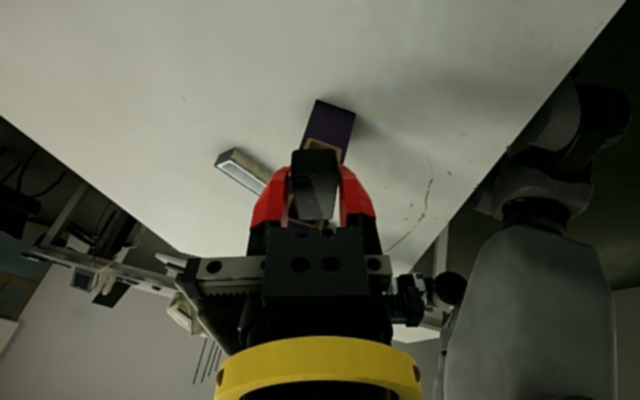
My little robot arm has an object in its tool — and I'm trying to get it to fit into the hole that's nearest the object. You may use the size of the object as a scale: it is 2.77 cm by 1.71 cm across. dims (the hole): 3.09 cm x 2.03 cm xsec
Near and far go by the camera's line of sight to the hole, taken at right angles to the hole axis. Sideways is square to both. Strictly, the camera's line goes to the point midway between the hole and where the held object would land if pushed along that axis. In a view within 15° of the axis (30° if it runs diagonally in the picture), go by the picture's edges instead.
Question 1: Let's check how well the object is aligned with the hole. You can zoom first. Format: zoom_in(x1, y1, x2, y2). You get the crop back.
zoom_in(250, 120, 400, 270)
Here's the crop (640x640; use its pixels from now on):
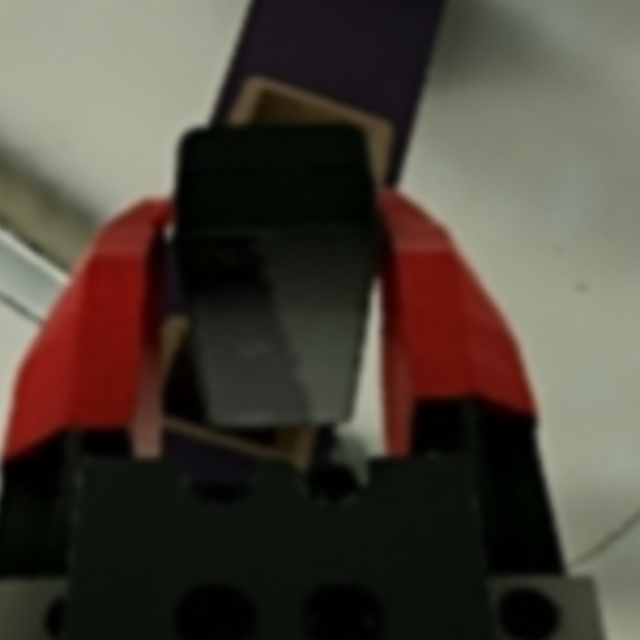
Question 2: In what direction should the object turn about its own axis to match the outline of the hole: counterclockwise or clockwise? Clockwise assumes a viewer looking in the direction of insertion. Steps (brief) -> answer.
Across its leading end, its midline runs from (214, 388) to (342, 384)
Matched to the hole, that would run from (216, 370) to (340, 402)
So it's rolled about 17° counterclockwise
Final answer: Clockwise
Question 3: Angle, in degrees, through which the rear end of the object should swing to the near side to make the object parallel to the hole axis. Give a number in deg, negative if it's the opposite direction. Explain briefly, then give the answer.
Leading end at (278, 386)
50 mm back along its center line: (277, 287)
If it were straight, that would be at (340, 269)
The difference has a component of 41.3 px to the near side
At about 5.49 px/mm, that's 41.3 / 5.49 = 7.5 mm
Its rear end leans asin(7.5 / 50) = 9° that way, so its leading end points to the far side
Final answer: -9
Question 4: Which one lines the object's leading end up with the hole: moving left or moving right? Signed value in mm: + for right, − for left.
-7.6
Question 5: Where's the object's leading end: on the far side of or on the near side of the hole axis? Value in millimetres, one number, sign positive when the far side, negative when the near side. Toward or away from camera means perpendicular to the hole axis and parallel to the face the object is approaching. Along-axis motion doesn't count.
-4.8
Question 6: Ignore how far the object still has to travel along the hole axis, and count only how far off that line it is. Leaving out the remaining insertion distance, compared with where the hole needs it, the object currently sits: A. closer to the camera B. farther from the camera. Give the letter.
A
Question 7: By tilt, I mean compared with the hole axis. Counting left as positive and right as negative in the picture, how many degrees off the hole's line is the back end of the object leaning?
9°
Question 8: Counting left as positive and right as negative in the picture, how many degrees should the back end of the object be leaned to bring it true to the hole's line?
-9°
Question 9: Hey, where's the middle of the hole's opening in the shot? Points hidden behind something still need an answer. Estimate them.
(234, 390)
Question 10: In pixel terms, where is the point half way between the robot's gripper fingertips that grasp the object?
(275, 212)
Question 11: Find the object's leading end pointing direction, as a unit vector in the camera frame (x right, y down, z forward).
[-0.01, 0.34, 0.94]
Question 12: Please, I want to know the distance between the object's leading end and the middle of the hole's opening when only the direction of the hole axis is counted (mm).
21.5
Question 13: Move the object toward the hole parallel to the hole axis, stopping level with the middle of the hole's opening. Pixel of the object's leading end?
(257, 425)
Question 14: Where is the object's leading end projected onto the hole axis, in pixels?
(253, 348)
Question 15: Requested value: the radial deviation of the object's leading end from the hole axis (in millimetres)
9.0
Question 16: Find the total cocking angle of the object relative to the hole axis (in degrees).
12
